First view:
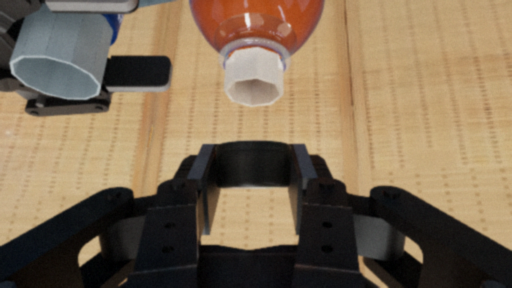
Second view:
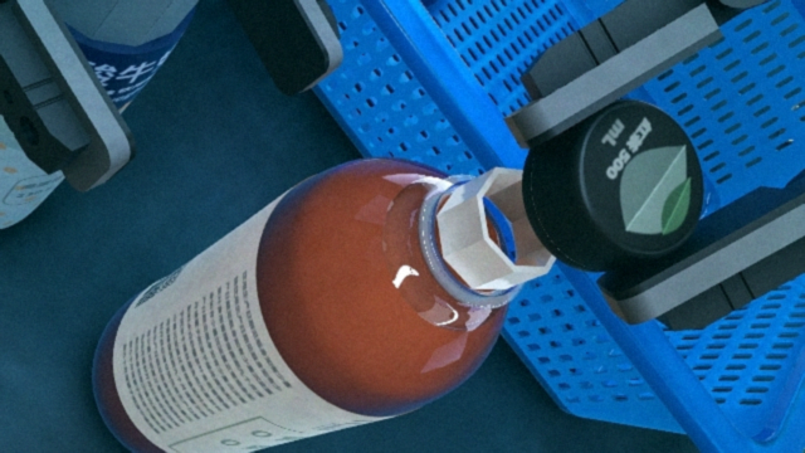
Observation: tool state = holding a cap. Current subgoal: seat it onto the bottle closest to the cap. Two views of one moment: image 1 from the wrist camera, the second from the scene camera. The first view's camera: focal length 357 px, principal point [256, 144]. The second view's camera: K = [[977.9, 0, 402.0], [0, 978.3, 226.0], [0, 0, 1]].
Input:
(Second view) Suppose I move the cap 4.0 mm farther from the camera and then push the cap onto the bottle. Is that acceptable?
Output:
No. Swing the cap's back end 4 degrees up in the image and 13 degrees farther from the camera, pivoting on its leading end. Then make that move, and slide it straight on.

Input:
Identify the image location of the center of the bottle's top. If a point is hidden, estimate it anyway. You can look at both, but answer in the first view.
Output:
[254, 93]

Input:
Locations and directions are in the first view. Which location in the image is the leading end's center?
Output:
[253, 146]

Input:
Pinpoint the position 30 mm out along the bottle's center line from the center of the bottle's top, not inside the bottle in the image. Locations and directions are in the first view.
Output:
[251, 159]

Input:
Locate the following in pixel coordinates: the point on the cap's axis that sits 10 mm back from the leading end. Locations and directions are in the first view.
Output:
[253, 170]

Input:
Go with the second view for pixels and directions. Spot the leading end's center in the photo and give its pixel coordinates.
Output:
[587, 194]

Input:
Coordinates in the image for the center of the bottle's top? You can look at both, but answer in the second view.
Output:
[521, 220]

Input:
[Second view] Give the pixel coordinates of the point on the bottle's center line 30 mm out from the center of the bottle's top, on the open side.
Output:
[625, 173]

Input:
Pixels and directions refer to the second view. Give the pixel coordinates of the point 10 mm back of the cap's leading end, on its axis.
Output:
[619, 184]

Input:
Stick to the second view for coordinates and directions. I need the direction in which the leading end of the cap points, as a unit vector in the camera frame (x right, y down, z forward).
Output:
[-0.43, 0.16, 0.89]

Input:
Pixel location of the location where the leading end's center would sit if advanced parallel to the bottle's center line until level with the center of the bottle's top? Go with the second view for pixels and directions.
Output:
[511, 229]

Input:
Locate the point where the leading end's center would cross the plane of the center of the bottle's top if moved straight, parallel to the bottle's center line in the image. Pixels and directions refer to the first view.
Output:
[254, 97]

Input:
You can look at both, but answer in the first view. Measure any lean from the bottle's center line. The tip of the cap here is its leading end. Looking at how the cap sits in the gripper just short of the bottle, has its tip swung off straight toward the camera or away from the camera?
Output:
Its tip has swung 13° toward the camera.

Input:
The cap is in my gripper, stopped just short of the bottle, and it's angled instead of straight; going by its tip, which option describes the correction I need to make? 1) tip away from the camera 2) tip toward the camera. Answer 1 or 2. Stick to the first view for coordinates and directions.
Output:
1
